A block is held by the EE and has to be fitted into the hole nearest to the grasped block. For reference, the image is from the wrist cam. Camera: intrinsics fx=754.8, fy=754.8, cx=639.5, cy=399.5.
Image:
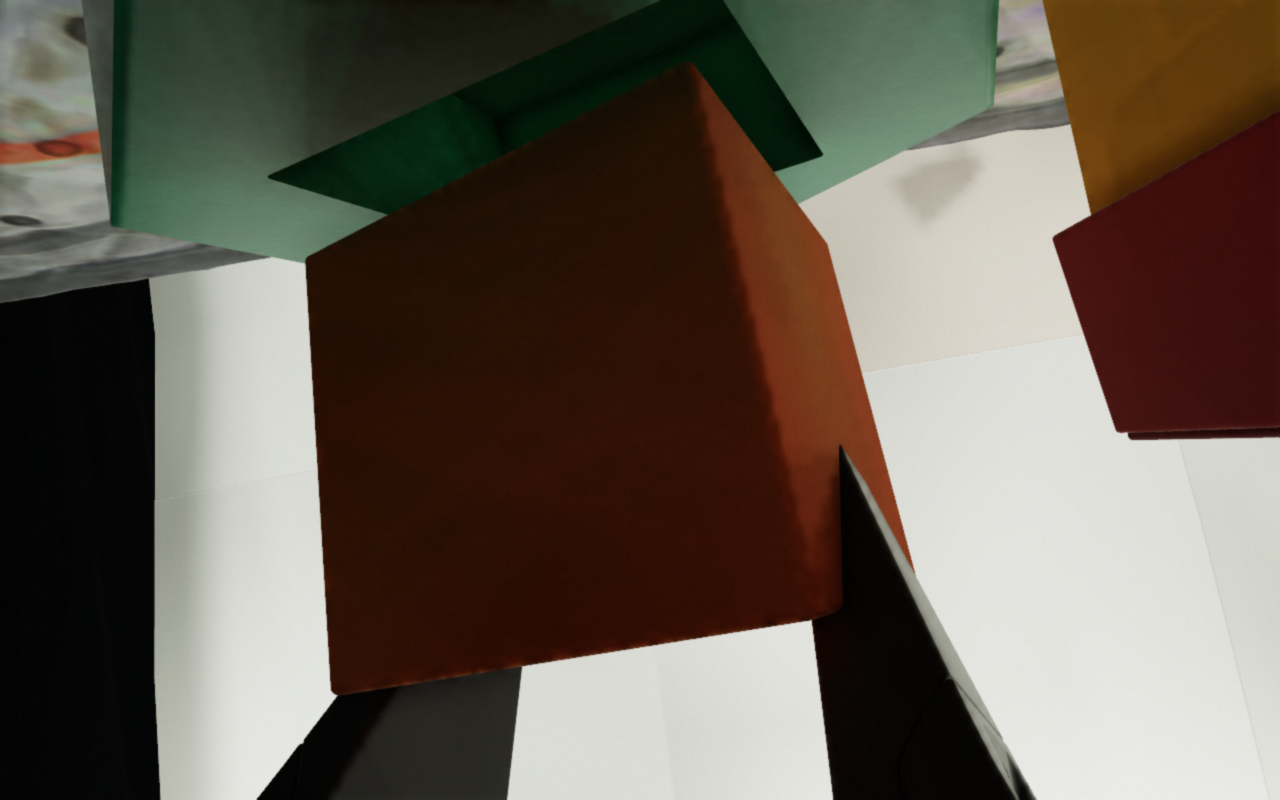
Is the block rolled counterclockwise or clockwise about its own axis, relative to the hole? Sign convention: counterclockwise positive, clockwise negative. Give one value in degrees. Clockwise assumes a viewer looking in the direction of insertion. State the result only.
2
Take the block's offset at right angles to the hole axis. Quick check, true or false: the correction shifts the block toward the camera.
True
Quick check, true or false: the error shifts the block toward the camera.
False
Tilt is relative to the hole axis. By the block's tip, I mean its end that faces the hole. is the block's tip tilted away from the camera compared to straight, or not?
yes
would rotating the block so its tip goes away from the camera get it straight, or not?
no
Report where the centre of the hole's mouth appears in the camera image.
[580, 165]
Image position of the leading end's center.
[592, 247]
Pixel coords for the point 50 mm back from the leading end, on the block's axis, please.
[650, 580]
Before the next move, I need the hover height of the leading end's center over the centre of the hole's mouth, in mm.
10.1 mm
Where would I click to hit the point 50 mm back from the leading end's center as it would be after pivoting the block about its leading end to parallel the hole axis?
[651, 575]
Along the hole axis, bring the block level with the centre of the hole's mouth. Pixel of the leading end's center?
[581, 183]
